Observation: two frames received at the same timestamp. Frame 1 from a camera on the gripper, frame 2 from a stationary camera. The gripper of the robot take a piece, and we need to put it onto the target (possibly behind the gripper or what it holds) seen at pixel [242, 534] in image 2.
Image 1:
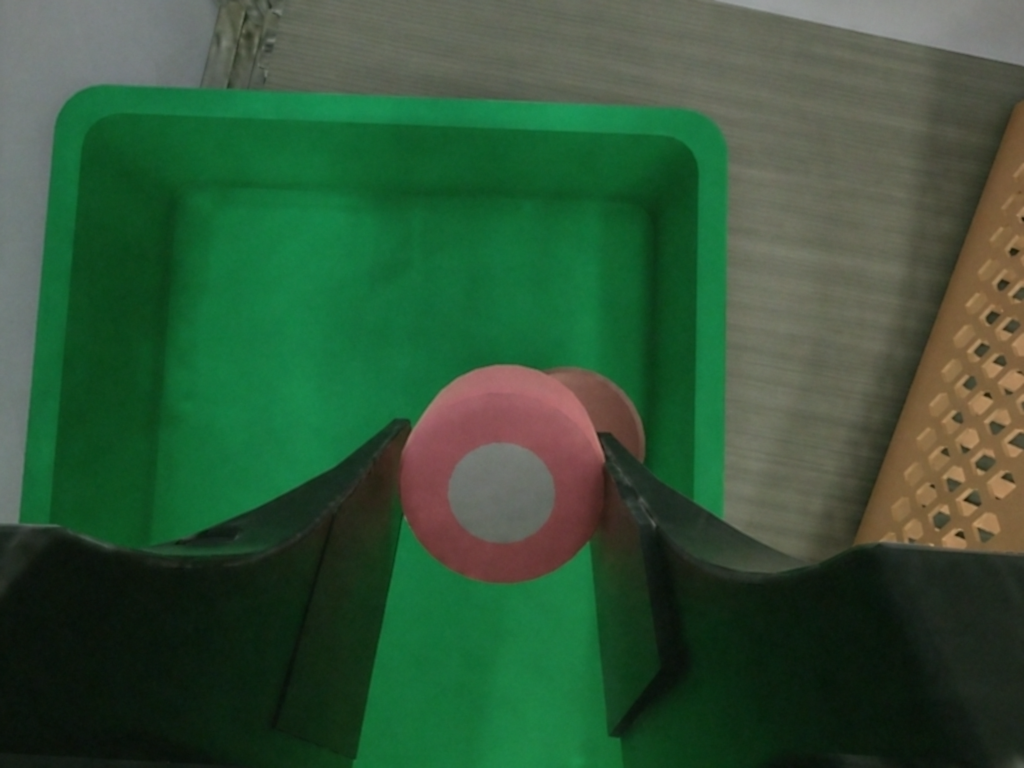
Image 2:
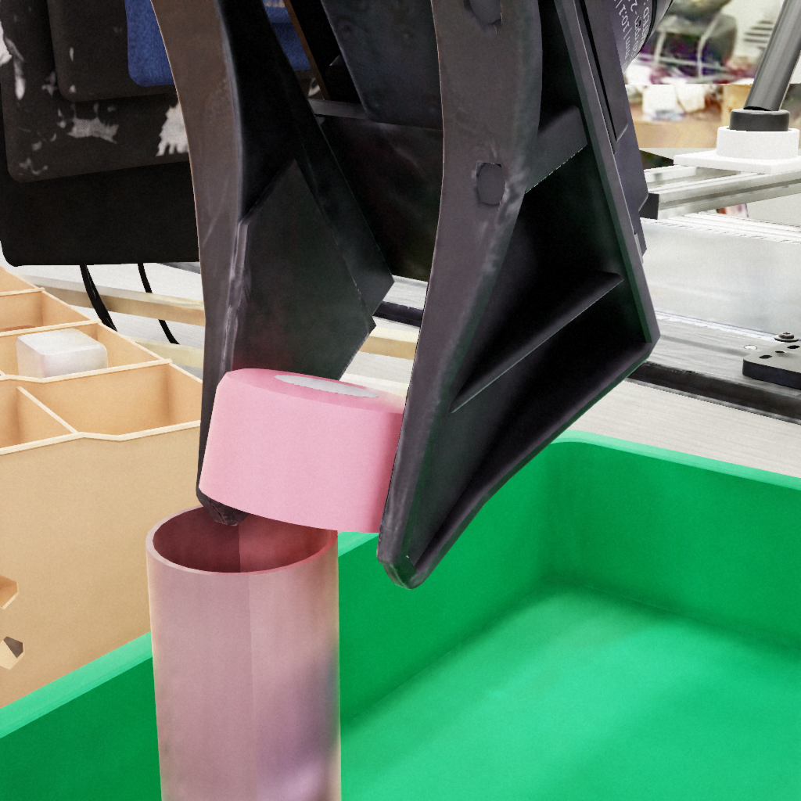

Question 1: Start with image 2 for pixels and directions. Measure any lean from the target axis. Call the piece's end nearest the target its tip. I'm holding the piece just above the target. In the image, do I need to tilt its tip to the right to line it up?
Yes
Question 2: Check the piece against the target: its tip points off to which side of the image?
Left
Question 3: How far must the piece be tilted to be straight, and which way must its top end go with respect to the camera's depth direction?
11 degrees, top end toward the camera
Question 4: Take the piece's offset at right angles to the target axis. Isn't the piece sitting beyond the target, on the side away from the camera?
No
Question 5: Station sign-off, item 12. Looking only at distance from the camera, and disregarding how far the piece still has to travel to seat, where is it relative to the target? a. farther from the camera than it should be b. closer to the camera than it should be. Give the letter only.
b
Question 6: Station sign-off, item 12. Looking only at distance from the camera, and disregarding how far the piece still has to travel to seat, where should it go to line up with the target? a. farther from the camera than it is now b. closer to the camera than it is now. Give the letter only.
a
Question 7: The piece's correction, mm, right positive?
-13.4 mm
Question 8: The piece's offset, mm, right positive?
13.4 mm
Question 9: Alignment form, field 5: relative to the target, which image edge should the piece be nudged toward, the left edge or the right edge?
Left edge
